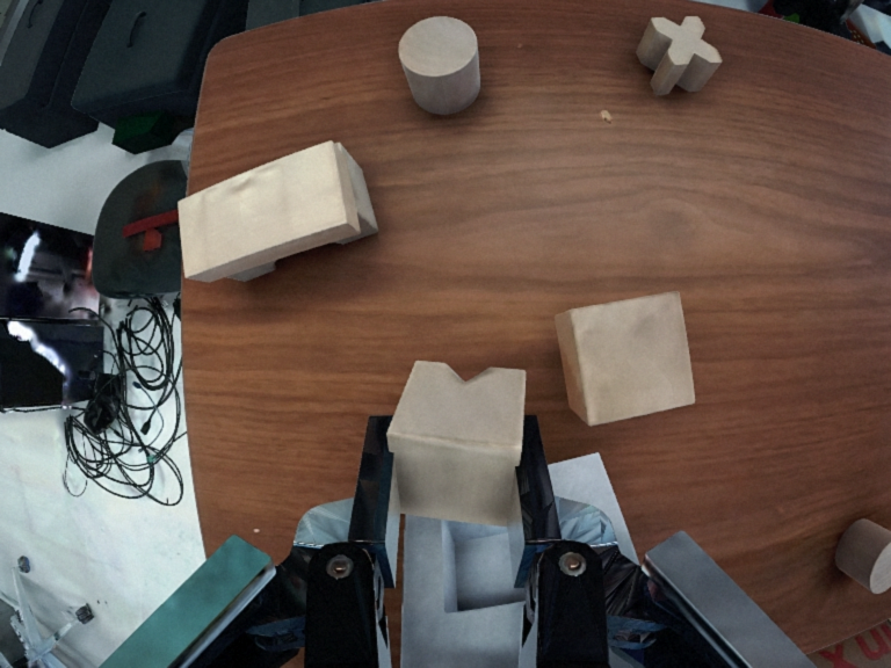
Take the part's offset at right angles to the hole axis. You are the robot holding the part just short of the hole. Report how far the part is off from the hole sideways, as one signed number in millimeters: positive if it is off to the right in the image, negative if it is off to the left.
-4.4 mm

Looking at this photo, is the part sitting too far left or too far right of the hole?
It's sitting too far left.

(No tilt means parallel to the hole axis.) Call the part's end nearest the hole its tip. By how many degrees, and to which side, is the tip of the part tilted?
14° to the left

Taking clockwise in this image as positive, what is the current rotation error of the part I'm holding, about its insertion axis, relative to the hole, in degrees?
+12°

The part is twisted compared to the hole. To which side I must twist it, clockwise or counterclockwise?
Counterclockwise

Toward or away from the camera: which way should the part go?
Toward the camera

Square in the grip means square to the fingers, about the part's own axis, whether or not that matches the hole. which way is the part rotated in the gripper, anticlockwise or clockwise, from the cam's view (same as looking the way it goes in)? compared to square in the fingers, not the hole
clockwise

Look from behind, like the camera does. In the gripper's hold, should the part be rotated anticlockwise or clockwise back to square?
It should be rotated anticlockwise by 10 degrees.

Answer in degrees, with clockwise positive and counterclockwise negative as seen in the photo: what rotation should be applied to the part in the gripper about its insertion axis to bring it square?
-10°
